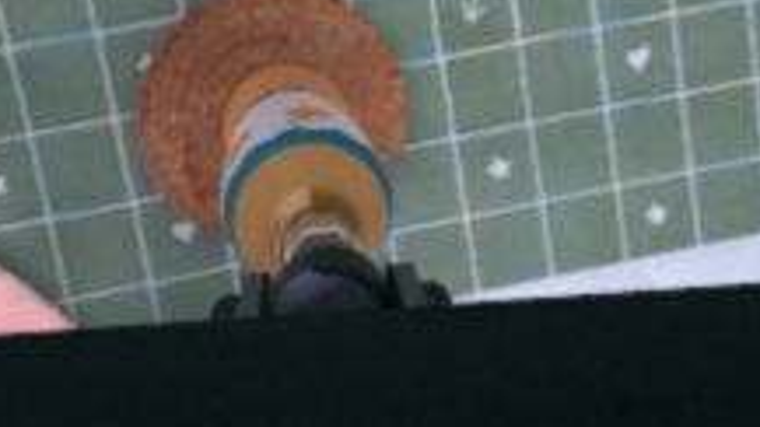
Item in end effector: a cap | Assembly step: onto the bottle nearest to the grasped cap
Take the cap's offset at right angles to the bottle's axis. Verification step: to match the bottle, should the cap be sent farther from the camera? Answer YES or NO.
YES
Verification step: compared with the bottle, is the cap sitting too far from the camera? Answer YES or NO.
NO
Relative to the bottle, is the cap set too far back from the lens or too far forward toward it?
Too far forward toward the lens, 6.6 mm.
